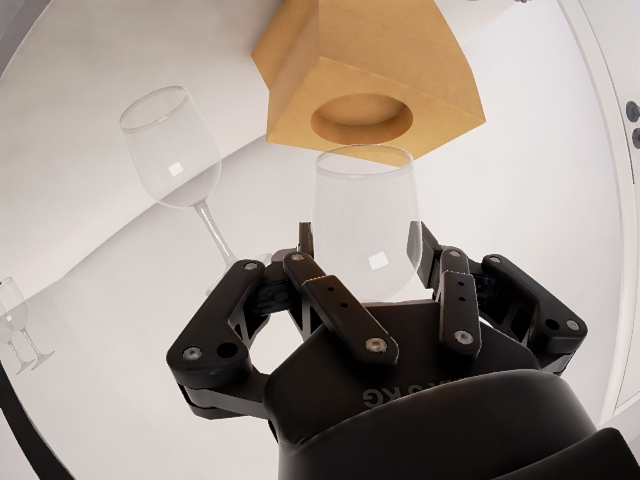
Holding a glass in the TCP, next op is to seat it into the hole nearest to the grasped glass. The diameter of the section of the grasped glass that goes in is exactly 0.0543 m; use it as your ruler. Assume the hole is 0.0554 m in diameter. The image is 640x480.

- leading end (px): (363, 161)
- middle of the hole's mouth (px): (362, 123)
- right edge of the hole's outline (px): (413, 121)
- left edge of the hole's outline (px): (311, 126)
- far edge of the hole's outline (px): (363, 145)
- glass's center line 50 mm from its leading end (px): (366, 255)
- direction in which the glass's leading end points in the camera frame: [-0.01, -1.00, 0.06]
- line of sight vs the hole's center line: 59.2 degrees
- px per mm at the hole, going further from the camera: 0.9
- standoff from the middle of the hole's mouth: 0.0202 m
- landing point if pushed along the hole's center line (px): (361, 128)
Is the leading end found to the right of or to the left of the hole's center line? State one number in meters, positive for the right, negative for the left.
-0.0004
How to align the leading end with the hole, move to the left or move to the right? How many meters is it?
right, 0.0004 m
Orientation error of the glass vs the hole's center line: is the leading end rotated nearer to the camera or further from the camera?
nearer
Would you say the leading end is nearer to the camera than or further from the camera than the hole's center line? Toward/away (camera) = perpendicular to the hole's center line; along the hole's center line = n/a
further
